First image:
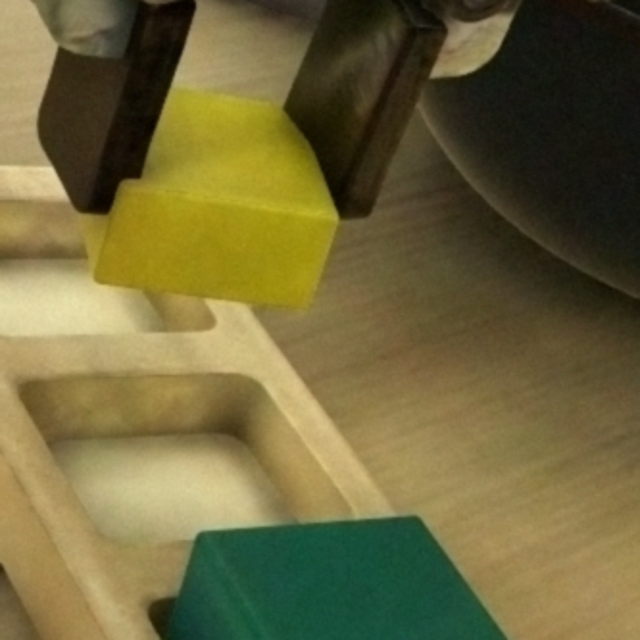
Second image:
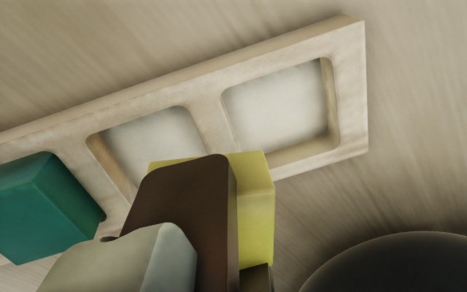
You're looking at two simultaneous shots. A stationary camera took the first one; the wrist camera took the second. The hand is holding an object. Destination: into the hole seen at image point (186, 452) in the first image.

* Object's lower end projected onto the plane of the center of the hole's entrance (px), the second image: [209, 152]
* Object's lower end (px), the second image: [212, 194]
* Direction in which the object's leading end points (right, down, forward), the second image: [-0.09, -0.57, 0.82]
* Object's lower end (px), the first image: [185, 240]
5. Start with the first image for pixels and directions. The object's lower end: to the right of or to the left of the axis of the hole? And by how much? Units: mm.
Left, 8.5 mm
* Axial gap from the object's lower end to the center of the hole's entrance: 23.6 mm
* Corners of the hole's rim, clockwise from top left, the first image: [9, 380], [256, 371], [364, 525], [105, 546]
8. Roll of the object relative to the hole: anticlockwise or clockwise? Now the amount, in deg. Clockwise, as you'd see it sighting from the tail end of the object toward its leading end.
Clockwise, 13 deg
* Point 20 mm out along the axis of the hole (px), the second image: [150, 200]
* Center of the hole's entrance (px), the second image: [157, 163]
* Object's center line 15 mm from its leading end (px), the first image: [212, 153]
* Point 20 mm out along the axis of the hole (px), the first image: [219, 338]
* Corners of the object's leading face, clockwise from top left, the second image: [148, 160], [263, 148], [263, 222], [170, 233]
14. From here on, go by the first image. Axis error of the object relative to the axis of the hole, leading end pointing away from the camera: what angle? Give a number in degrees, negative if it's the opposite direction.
+1
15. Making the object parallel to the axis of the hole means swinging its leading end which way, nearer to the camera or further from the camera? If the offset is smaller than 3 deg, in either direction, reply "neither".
neither
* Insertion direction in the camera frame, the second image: [-0.11, -0.55, 0.83]
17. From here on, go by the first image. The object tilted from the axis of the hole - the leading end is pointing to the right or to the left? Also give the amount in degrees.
Left, 1 deg
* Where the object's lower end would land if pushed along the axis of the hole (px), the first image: [148, 372]
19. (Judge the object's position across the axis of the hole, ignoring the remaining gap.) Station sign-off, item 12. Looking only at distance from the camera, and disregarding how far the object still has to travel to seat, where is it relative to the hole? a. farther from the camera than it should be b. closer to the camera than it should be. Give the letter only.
a
